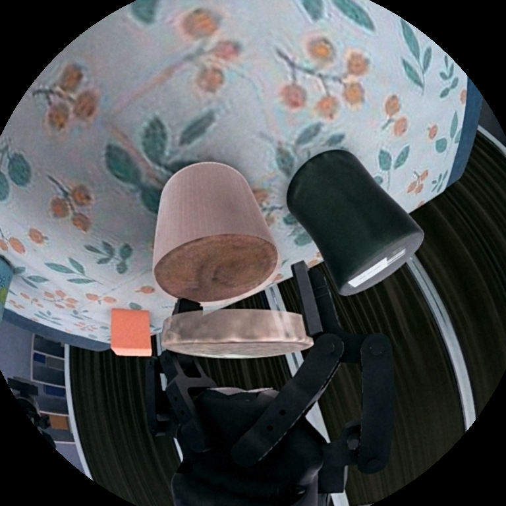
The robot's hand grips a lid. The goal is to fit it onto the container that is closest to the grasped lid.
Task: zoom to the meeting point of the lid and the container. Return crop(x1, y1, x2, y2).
crop(100, 190, 380, 470)
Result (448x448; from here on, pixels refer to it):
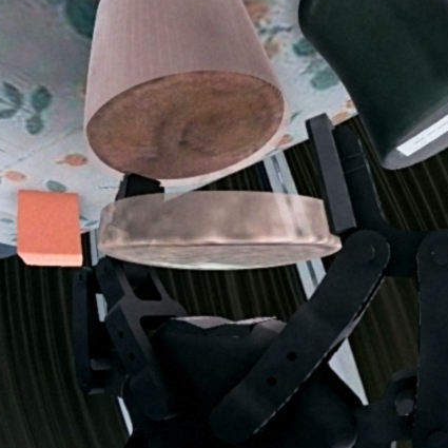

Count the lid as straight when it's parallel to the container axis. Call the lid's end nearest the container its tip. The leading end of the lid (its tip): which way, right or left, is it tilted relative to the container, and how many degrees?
Right, 12°

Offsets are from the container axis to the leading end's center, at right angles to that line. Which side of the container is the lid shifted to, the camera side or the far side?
The far side, 8 mm.

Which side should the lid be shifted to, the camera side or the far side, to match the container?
The camera side, 8 mm.

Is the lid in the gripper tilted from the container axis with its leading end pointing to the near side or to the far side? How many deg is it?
near side, 1°

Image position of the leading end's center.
(219, 227)

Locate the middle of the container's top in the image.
(189, 138)

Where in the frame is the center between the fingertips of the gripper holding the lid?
(219, 146)

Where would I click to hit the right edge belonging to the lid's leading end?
(332, 221)

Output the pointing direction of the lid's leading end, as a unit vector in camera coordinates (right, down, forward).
[-0.04, -0.81, 0.58]

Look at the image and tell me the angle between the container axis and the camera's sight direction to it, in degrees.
60°

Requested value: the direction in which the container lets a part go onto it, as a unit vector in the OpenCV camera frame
[-0.26, -0.78, 0.57]

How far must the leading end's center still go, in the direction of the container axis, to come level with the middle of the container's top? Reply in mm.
33 mm

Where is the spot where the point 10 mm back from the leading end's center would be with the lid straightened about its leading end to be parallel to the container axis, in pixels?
(226, 254)

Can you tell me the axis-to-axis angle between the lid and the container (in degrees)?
12°
